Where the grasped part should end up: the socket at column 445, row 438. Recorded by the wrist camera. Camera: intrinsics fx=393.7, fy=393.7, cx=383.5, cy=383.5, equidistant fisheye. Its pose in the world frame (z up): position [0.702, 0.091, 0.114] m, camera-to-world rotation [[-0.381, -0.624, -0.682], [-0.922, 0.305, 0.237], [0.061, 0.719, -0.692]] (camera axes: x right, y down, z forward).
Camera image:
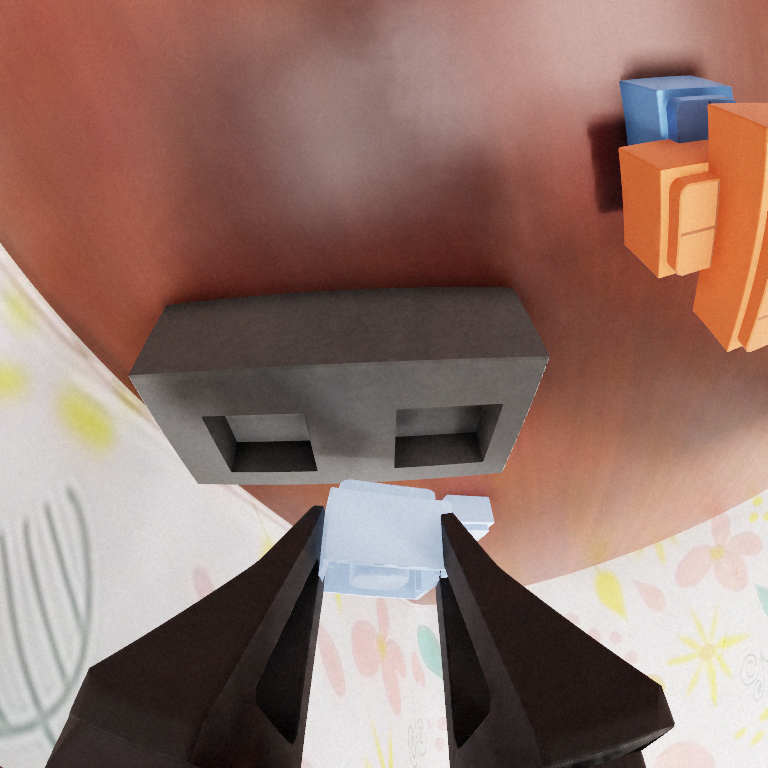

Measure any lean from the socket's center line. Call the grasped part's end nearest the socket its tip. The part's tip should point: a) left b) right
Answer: a
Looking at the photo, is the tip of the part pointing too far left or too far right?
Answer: It's pointing too far right.
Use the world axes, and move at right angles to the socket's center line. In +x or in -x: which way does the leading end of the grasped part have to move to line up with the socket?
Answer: -x
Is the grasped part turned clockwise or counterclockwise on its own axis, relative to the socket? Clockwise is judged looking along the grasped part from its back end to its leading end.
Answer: Clockwise
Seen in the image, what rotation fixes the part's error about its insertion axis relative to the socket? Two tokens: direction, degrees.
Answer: anticlockwise 12.9
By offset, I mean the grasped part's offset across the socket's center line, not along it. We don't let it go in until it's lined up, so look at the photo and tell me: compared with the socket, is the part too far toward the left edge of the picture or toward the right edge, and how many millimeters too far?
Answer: Toward the left edge, 22.8 mm
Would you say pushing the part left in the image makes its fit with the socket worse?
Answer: Yes
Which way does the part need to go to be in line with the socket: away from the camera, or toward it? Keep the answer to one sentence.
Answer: It needs to go away from the camera.
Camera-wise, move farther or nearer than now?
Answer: Farther
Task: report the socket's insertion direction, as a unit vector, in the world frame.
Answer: [0.00, 0.00, -1.00]
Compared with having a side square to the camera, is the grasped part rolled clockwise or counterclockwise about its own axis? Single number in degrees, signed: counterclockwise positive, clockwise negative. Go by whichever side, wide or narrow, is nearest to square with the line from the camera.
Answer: -11.8
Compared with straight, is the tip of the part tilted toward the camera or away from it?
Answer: The tip is tilted 1.6° away from the camera.
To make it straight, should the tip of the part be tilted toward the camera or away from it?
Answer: The tip should be tilted 1.6° toward the camera.
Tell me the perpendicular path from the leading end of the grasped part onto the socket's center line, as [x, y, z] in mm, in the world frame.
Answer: [-11.9, -20.4, 0.0]
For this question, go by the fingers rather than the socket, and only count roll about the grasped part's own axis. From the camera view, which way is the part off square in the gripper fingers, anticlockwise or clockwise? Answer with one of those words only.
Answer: clockwise
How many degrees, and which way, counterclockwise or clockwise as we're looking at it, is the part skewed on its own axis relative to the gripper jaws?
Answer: 12.9 degrees clockwise
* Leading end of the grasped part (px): (380, 505)
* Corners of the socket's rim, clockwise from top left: (396, 409), (503, 403), (483, 461), (394, 468)
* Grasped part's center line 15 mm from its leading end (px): (379, 552)
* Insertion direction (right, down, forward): [-0.06, -0.72, 0.69]
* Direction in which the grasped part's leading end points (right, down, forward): [0.02, -0.71, 0.71]
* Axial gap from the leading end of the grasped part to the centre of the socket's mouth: 25.0 mm
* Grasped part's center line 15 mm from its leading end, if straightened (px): (383, 553)
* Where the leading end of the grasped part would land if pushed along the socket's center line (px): (376, 437)
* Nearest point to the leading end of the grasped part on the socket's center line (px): (457, 504)
